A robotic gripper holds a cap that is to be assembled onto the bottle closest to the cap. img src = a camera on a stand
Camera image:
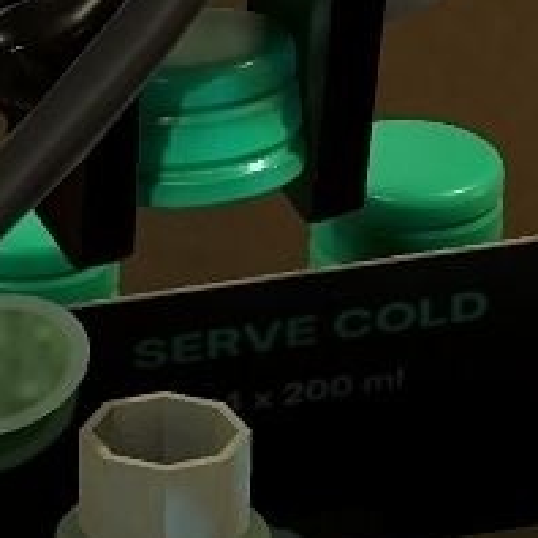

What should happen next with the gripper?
Swing the cap's upper end 6.2° to the right and 6.5° nearer to the camera, pivoting on its leading end. Shift the cap 3 mm to the left and 3 mm further from the camera. Then slide it straight on.

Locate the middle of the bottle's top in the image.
(165, 430)

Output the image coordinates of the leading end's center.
(198, 172)

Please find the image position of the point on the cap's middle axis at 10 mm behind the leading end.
(190, 92)

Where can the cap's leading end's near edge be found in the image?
(196, 208)

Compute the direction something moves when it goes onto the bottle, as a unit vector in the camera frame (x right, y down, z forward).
[-0.05, 0.89, 0.44]

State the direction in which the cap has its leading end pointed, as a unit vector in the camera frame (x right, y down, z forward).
[0.07, 0.94, 0.35]

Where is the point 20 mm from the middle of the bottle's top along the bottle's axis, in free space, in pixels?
(167, 283)

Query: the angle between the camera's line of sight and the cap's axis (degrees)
71.5°

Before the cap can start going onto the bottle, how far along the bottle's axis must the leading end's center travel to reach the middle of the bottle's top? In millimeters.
36 mm

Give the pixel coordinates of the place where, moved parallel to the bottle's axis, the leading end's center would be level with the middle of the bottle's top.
(192, 442)

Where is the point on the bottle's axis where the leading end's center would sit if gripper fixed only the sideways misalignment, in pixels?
(169, 161)

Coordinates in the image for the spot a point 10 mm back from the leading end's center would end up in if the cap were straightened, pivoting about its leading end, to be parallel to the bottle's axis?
(199, 95)

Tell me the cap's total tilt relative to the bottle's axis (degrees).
9.0°
